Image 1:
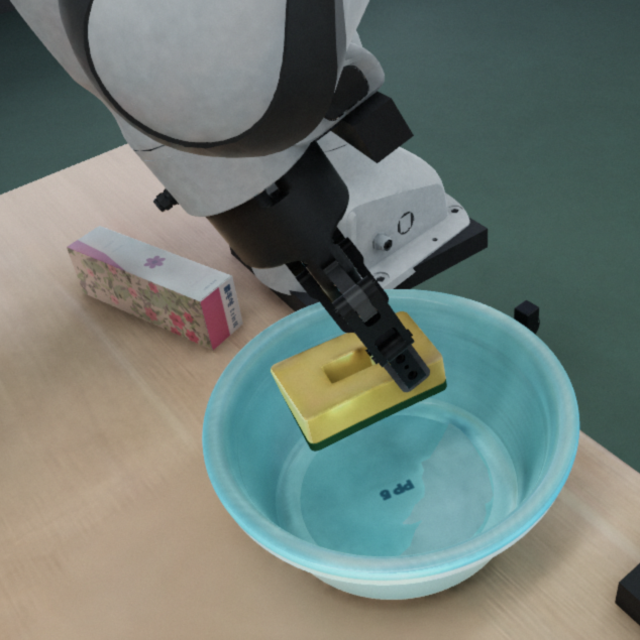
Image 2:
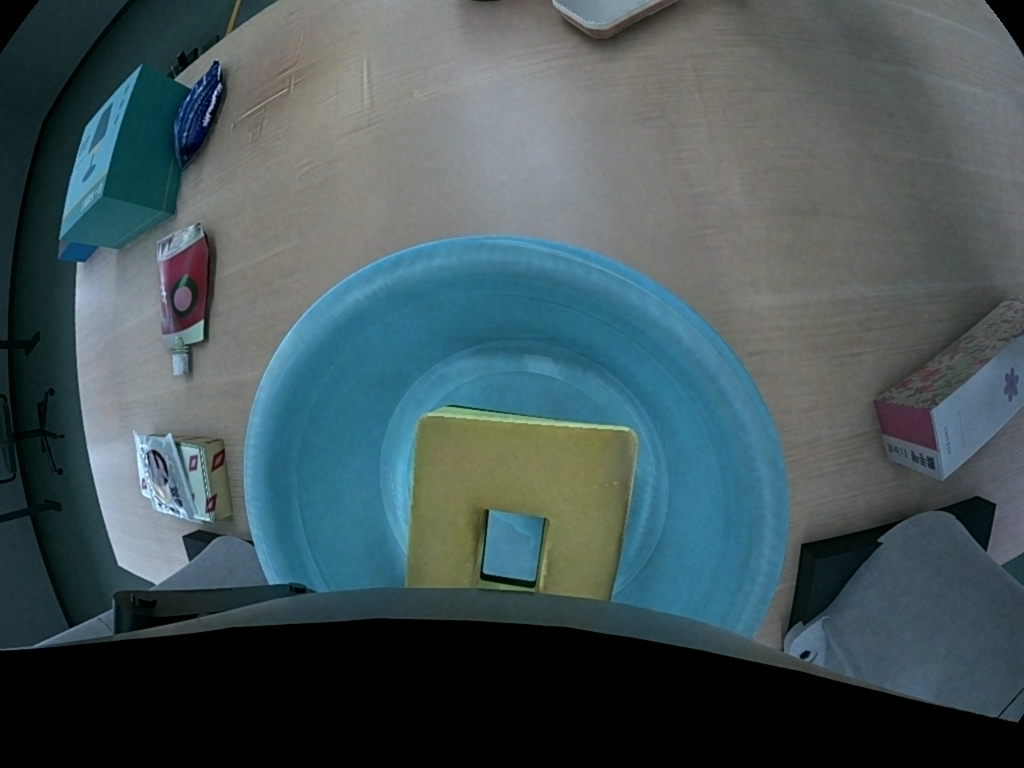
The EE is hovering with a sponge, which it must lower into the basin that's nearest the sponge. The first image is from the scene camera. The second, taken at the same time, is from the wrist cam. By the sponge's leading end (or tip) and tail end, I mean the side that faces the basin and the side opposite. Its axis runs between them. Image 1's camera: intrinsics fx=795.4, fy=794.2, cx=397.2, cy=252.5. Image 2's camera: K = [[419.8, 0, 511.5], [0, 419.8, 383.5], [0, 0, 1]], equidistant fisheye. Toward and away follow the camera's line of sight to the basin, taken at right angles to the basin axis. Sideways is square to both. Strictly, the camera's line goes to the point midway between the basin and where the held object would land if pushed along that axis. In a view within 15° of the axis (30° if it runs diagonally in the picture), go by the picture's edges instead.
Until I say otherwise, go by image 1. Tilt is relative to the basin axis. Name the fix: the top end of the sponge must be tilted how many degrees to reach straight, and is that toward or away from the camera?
6 degrees toward the camera
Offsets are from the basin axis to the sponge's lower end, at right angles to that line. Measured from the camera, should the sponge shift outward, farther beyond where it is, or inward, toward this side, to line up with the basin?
Inward
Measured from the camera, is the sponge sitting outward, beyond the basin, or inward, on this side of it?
Outward
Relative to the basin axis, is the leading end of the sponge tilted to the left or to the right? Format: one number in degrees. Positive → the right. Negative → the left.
7
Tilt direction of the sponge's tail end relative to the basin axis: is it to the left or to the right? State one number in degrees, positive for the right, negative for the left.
-7
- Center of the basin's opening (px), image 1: [390, 414]
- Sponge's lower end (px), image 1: [364, 392]
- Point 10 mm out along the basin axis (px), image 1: [389, 404]
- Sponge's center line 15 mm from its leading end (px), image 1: [359, 375]
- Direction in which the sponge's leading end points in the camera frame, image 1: [0.19, 0.84, 0.51]
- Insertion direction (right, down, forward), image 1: [0.06, 0.81, 0.59]
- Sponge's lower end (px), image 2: [513, 545]
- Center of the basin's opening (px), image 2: [475, 548]
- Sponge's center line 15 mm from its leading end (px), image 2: [510, 561]
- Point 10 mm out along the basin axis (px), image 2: [467, 559]
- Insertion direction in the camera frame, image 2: [0.23, -0.06, 0.97]
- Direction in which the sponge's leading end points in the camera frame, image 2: [0.08, 0.01, 1.00]
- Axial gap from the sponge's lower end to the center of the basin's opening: 10.1 mm
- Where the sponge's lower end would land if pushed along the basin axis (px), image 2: [519, 534]
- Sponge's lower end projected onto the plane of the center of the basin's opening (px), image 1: [365, 403]
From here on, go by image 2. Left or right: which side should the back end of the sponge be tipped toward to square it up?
Left
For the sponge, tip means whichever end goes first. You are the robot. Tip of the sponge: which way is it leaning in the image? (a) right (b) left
b
